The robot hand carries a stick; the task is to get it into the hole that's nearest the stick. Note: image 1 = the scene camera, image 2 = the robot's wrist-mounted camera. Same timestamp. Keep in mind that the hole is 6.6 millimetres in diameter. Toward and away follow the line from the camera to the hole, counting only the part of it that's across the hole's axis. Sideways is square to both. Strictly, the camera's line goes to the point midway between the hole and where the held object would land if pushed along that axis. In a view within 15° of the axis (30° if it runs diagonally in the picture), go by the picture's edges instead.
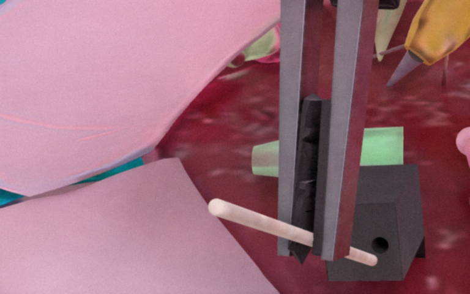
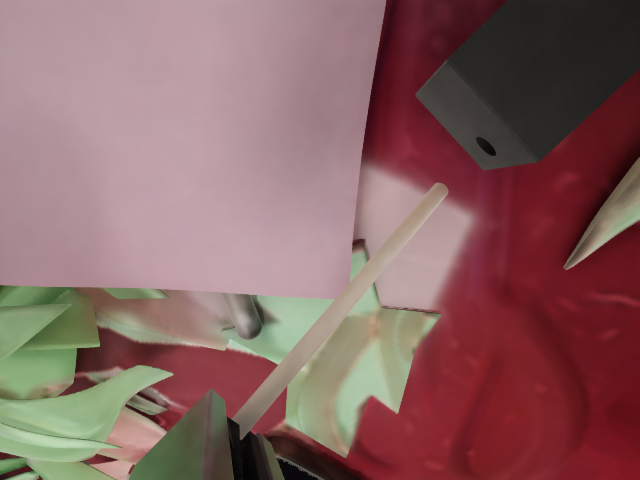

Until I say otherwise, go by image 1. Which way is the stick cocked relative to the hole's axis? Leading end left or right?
right

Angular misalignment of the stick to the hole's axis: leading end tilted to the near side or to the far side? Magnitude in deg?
22 degrees to the far side

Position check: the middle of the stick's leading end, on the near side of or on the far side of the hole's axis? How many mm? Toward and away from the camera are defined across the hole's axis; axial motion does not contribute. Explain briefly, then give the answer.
Image 1: leading end at (372, 260), hole at (379, 245)
Image 2: leading end at (442, 188), hole at (485, 146)
Let g be the gap along the axis, d the offset away from image 1's camera, and s the offset to the right in image 1
s ≈ 0.2 mm
In image 1 it looks 6.3 mm out along the axis: 0.41 g + 0.91 d = 6.3
In image 2 it looks 14.4 mm out along the axis: 0.95 g + 0.24 d + 0.22 s = 14.4
Solving: g = 15.1 mm, d = 0.1 mm
Answer: 0.1 mm to the far side
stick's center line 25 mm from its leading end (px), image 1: (357, 255)
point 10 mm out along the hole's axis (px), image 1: (374, 254)
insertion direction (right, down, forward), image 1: [0.30, -0.28, 0.91]
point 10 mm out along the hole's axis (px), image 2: (456, 173)
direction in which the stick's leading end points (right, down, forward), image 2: [0.64, -0.68, 0.36]
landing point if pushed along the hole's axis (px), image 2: (485, 146)
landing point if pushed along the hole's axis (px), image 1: (380, 246)

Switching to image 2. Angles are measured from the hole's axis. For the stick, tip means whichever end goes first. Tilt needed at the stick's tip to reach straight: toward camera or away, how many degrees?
Toward, 25°

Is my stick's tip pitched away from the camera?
Yes.
